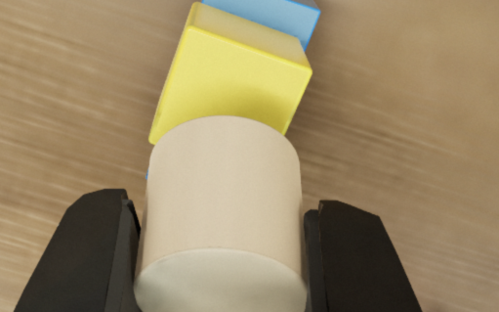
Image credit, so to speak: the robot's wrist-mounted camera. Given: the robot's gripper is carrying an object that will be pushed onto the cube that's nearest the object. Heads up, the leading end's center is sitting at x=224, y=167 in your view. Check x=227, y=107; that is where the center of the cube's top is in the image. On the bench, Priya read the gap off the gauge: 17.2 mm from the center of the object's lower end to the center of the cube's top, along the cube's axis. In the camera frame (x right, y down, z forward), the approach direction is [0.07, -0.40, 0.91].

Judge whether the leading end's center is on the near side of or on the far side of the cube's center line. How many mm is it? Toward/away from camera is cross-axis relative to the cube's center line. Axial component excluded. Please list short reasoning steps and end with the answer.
Leading end at x=224, y=167, cube at x=227, y=107
Gap along the axis ≈ 17.2 mm
Pushed straight on, it lands at x=224, y=135
Its miss has a component of 27.5 px to the far side
Scale that way ≈ 4.15 px/mm
Offset = 27.5 / 4.15 = 6.6 mm
Answer: far side, 6.6 mm
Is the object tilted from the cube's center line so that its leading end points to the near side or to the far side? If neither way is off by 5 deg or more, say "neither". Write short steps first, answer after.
Leading end at x=224, y=167
20 mm back along its center line: x=221, y=250
If it were straight, that would be at x=222, y=217
The difference has a component of 38.5 px to the far side
At about 4.9 px/mm, that's 38.5 / 4.9 = 7.9 mm
Its rear end leans asin(7.9 / 20) = 23° that way, so its leading end points to the near side
Answer: near side
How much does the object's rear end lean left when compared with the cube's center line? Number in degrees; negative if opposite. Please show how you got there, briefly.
Leading end at x=224, y=167
20 mm back along its center line: x=221, y=250
If it were straight, that would be at x=222, y=217
The difference has a component of 1.2 px left
At about 5.69 px/mm, that's 1.2 / 5.69 = 0.2 mm
Its rear end leans asin(0.2 / 20) = 1° that way, so its leading end points right
Answer: +1
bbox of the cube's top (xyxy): [145, 23, 315, 184]
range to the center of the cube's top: 13.7 cm
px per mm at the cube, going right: 4.5
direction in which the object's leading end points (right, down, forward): [0.07, -0.73, 0.68]
